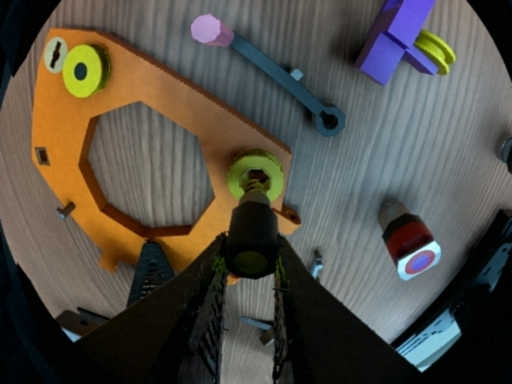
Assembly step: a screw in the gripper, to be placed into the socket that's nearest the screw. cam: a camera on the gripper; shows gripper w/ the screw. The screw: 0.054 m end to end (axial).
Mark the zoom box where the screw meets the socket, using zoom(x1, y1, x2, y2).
zoom(210, 150, 310, 250)
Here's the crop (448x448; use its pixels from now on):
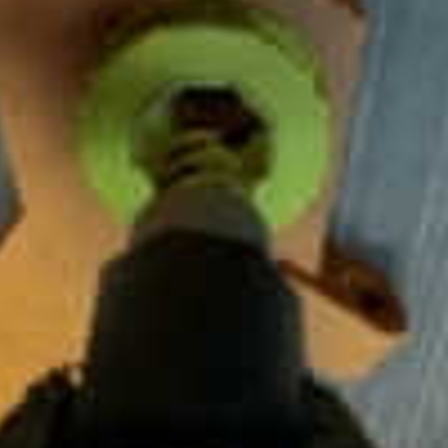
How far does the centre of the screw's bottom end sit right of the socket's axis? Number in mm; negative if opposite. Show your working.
Leading end at [204, 170], socket at [202, 145]
Gap along the axis ≈ 11.6 mm
Pushed straight in, it lands at [208, 125]
Its miss has a component of 4.1 px right
Scale that way ≈ 7.58 px/mm
Offset = 4.1 / 7.58 = 0.5 mm
Final answer: 0.5
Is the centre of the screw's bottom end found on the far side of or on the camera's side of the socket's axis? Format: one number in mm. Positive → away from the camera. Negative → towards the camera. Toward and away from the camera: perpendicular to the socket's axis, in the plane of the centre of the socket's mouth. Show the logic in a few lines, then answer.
Leading end at [204, 170], socket at [202, 145]
Gap along the axis ≈ 11.6 mm
Pushed straight in, it lands at [208, 125]
Its miss has a component of 21.0 px towards the camera
Scale that way ≈ 6.63 px/mm
Offset = 21.0 / 6.63 = 3.2 mm
Final answer: -3.2
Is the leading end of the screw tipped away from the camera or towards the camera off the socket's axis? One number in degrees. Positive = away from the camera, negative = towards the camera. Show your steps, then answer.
If it were straight, the screw would be seen about 31° from end-on
It's seen about 32° from end-on
Its back end leans 32 - 31 = 1° away from the camera, so its leading end points towards the camera
Final answer: -1
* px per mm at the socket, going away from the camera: 6.6
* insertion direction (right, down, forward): [0.04, -0.52, 0.85]
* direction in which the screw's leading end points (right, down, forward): [0.03, -0.54, 0.84]
